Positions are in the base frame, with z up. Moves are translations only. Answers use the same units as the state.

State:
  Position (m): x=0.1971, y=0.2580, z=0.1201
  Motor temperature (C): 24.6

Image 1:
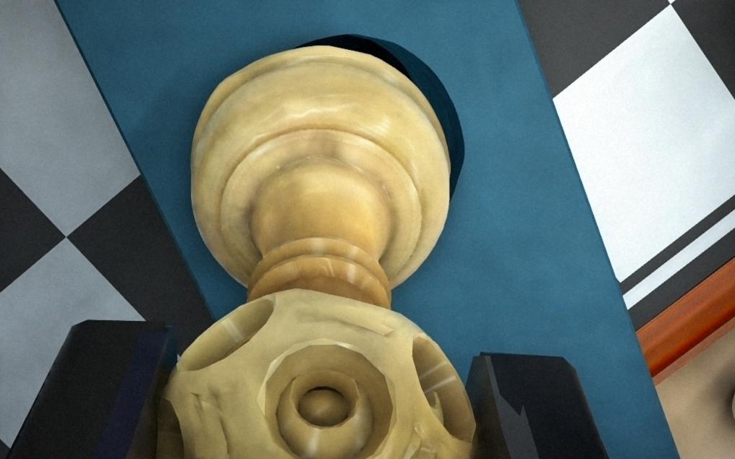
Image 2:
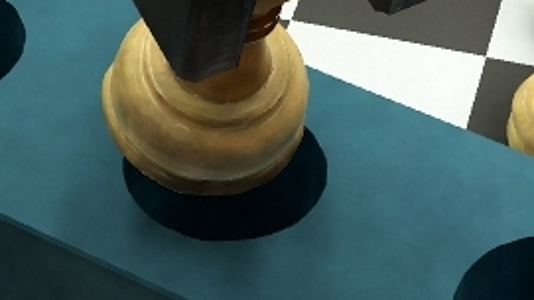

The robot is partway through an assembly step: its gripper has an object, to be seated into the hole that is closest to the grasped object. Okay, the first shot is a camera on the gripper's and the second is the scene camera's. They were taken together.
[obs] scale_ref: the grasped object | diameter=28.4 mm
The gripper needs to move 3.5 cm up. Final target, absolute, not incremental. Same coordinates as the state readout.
x=0.1971, y=0.2580, z=0.1551

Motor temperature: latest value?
24.6 C
